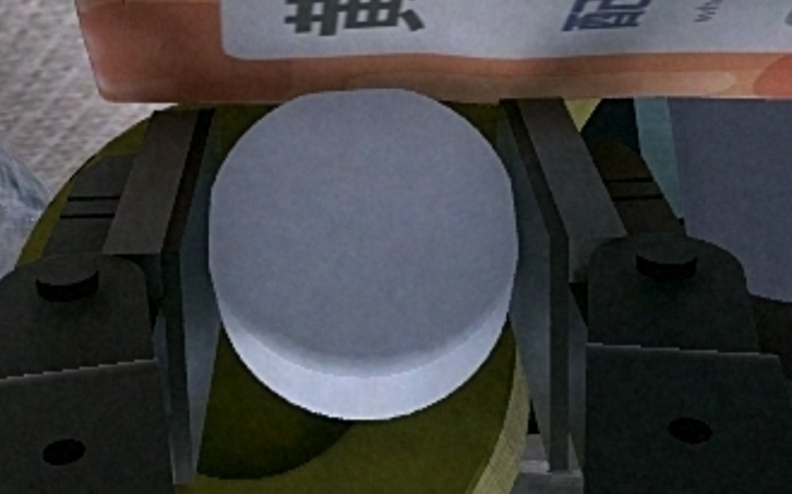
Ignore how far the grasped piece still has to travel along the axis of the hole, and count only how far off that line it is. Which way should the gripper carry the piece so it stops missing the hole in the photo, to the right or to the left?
It should carry it to the left.

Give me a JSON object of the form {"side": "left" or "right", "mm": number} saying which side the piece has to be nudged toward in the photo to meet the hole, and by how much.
{"side": "left", "mm": 15.7}

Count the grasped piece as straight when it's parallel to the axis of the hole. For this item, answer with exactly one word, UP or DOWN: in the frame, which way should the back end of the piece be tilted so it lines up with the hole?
DOWN

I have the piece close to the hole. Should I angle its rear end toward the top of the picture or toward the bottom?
Bottom

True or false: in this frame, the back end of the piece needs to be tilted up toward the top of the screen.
False

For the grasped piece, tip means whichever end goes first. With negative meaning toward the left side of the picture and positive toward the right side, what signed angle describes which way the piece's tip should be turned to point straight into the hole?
+8°

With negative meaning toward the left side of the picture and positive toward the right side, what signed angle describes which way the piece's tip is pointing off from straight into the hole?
-8°

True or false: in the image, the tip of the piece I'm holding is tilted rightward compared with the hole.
False

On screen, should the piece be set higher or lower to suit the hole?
lower

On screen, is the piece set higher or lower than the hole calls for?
higher

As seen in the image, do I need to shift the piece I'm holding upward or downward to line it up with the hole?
downward
